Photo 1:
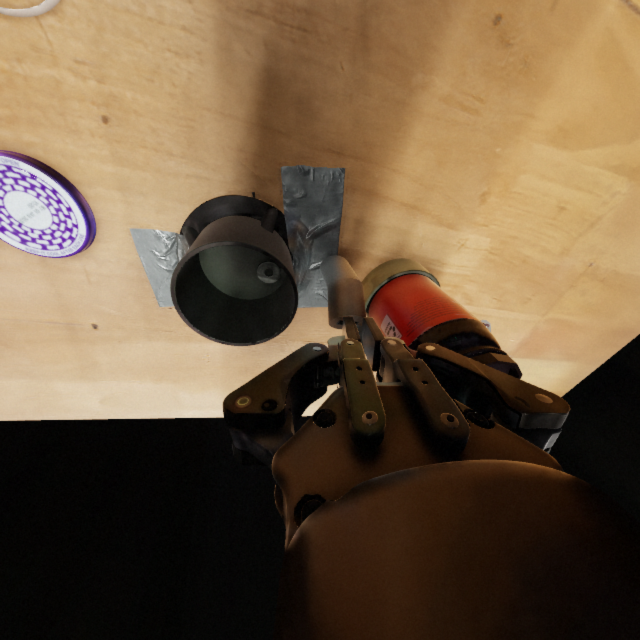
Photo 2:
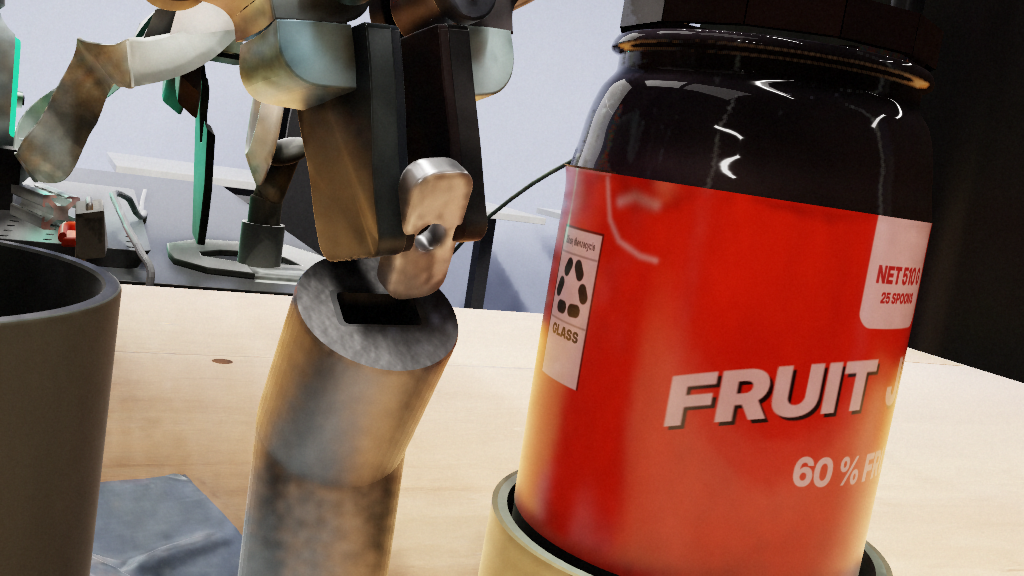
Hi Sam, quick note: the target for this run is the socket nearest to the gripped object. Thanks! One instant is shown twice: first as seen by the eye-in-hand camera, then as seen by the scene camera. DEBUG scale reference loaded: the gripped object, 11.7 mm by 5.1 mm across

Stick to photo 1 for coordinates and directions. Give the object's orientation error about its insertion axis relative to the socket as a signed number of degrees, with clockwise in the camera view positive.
-12.0°
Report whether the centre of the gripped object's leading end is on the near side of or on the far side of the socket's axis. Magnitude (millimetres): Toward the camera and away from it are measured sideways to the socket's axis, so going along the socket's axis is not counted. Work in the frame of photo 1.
near side, 0.2 mm
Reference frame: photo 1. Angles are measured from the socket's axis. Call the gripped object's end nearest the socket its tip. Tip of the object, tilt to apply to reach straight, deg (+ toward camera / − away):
7.5°
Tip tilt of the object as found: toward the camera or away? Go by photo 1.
As found, the tip is tilted 7.5° away from the camera.
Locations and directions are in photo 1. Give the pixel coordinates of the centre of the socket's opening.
(347, 323)
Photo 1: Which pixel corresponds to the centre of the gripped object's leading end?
(354, 325)
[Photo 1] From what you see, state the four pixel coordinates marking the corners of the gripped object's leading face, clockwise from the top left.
(348, 323), (361, 323), (360, 327), (347, 327)
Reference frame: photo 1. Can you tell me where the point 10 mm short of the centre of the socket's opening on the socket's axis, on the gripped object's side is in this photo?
(348, 335)
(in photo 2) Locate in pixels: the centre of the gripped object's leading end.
(407, 291)
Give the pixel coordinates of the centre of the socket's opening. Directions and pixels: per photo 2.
(379, 308)
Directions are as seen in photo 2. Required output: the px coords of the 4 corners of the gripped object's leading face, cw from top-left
(375, 285), (423, 279), (438, 296), (389, 303)
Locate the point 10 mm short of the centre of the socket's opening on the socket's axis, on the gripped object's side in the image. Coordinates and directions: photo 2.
(396, 266)
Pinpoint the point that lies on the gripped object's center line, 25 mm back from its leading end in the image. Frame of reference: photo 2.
(441, 166)
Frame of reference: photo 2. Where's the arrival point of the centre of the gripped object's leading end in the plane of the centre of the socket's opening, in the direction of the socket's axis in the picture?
(403, 300)
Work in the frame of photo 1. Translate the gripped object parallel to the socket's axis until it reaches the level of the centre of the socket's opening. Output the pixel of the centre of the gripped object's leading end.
(354, 322)
